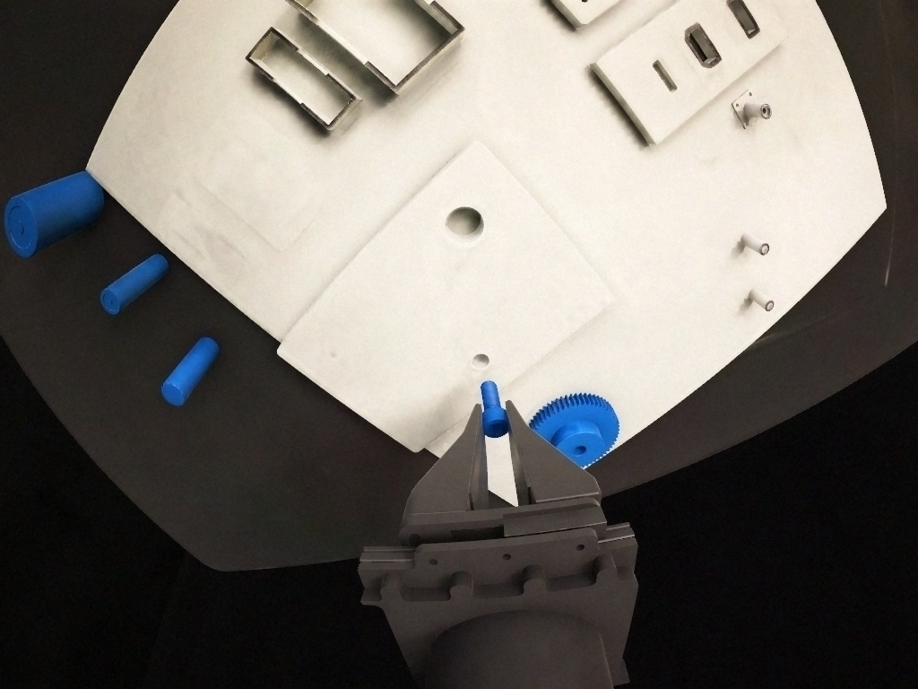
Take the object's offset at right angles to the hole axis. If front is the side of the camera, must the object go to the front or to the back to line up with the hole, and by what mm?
To the front, 3 mm.
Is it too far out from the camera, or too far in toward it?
Too far out from the camera, 3 mm.
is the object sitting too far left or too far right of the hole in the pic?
too far right
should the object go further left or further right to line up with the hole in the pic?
further left
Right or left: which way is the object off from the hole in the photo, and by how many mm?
Right, 2 mm
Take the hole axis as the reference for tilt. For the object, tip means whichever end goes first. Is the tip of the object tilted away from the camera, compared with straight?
No
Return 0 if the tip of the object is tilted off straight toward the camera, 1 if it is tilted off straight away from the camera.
0
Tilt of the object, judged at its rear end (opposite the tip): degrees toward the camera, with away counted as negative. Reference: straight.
-5°
